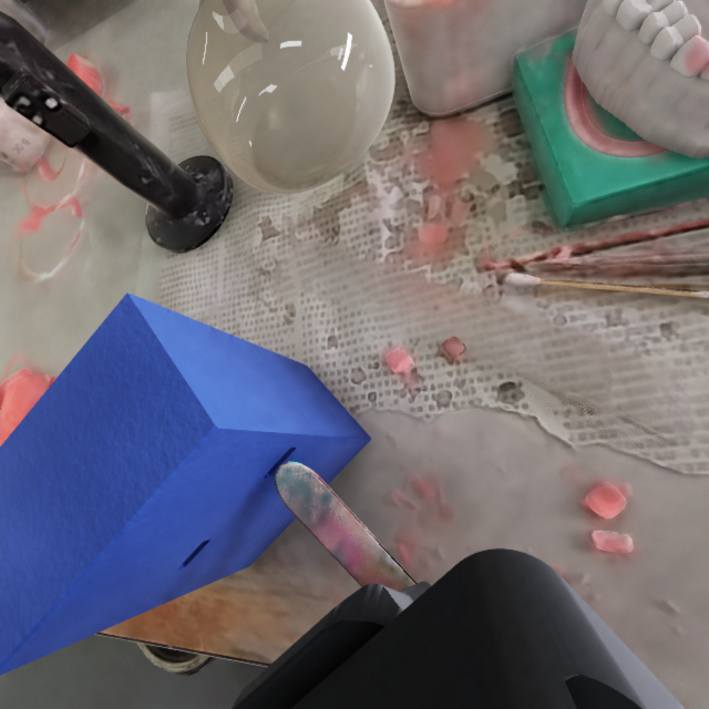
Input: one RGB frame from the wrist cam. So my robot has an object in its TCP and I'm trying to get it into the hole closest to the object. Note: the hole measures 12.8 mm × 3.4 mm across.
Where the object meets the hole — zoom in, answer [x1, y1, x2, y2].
[210, 420, 400, 610]
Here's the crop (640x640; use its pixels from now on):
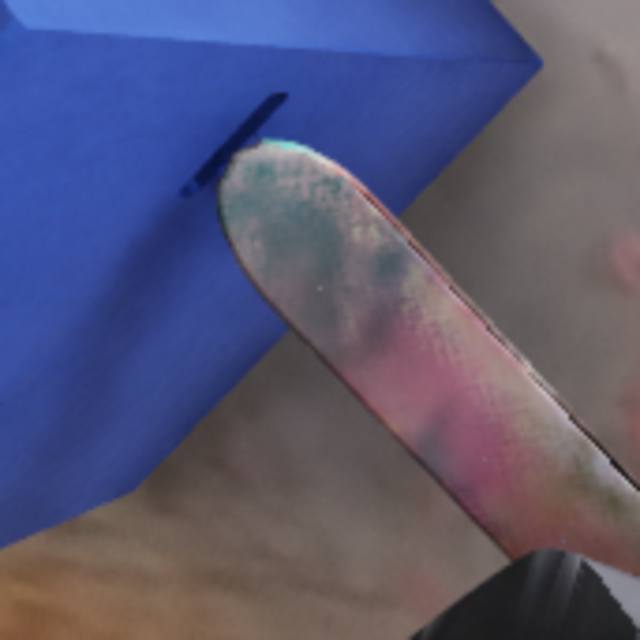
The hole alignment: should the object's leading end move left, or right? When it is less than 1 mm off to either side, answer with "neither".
neither
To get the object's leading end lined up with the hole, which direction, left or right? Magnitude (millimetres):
0 mm
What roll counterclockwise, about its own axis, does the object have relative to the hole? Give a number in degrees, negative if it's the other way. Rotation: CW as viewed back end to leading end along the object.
-12
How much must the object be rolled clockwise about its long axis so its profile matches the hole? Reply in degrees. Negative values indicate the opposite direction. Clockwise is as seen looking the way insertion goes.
-12
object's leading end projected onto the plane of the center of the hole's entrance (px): x=222, y=139
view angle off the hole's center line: 70°
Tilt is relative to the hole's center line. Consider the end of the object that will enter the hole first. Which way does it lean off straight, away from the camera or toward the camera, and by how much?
Toward the camera, 21°
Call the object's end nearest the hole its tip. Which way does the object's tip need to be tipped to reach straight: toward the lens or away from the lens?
Away from the lens, by 21°.
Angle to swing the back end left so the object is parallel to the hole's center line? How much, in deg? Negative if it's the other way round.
7
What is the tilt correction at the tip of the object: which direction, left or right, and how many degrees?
Right, 7°
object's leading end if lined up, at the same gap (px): x=242, y=160
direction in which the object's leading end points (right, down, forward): [-0.69, -0.72, 0.06]
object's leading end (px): x=233, y=154
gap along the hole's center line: 2 mm
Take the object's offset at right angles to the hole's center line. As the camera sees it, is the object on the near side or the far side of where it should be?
the near side
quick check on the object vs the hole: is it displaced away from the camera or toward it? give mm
toward the camera, 3 mm
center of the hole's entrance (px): x=232, y=145
